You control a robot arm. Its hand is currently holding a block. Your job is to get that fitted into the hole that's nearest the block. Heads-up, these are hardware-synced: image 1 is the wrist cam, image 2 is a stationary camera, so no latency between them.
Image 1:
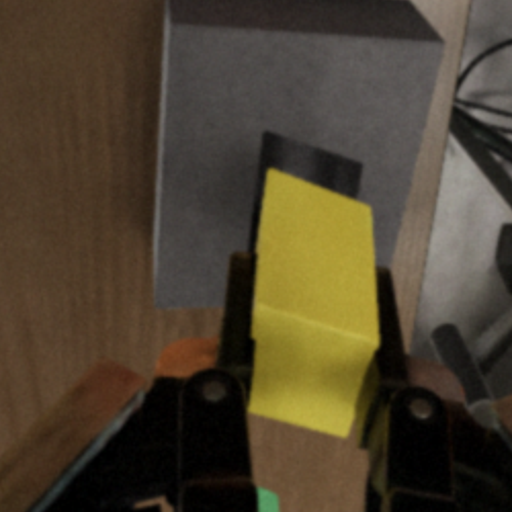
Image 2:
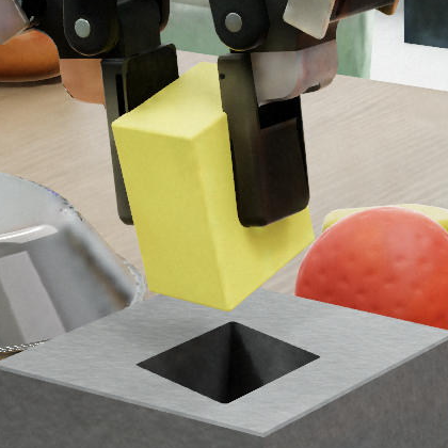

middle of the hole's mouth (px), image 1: (304, 210)
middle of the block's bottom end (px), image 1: (309, 240)
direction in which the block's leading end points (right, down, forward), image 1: [-0.01, -0.65, 0.76]
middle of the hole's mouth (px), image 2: (228, 360)
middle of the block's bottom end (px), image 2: (233, 266)
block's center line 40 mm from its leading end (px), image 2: (196, 98)
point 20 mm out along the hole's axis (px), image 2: (233, 274)
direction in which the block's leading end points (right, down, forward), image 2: [0.21, 0.92, 0.32]
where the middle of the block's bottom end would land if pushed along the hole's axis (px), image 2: (228, 352)
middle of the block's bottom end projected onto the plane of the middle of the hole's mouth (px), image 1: (296, 195)
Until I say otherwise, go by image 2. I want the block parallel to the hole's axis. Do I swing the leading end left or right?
left
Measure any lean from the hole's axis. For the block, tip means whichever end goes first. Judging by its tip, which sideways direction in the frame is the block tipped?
Right
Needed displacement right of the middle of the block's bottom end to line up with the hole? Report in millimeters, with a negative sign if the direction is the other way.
0.2
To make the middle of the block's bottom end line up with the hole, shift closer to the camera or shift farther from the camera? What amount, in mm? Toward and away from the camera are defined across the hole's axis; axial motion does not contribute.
closer, 5.7 mm
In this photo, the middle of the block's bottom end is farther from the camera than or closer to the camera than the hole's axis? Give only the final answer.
farther
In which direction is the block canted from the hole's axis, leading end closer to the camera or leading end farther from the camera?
farther
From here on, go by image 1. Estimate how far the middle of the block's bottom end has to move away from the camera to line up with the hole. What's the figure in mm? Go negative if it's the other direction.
5.6
